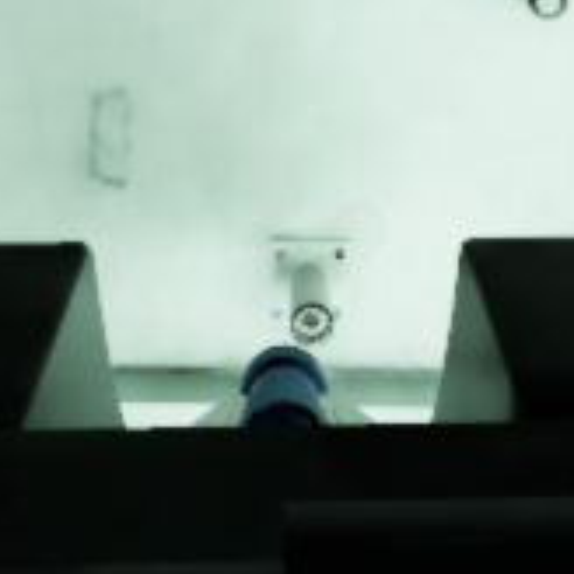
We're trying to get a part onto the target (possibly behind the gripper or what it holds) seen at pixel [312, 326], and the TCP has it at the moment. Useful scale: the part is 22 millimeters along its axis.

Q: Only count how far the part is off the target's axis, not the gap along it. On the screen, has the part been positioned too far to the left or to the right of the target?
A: It has been positioned too far to the left.
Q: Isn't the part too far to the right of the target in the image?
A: No
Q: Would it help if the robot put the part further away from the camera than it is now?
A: Yes
